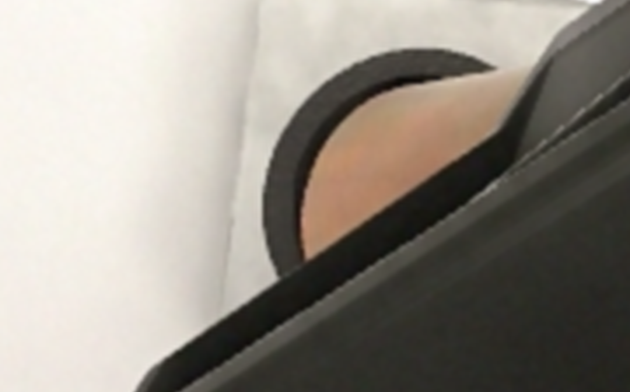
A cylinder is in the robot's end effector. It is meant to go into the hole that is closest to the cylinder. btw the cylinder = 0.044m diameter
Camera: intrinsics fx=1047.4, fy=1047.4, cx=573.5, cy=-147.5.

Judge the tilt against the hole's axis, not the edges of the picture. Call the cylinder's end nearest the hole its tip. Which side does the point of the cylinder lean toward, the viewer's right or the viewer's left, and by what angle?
The viewer's left, 22.5°

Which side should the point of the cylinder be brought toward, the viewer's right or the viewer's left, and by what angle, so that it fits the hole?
The viewer's right, 22.5°

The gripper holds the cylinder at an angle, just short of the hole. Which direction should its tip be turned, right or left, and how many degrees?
Right, 22.5 degrees

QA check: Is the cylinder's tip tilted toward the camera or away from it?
The tip is tilted 6.7° away from the camera.
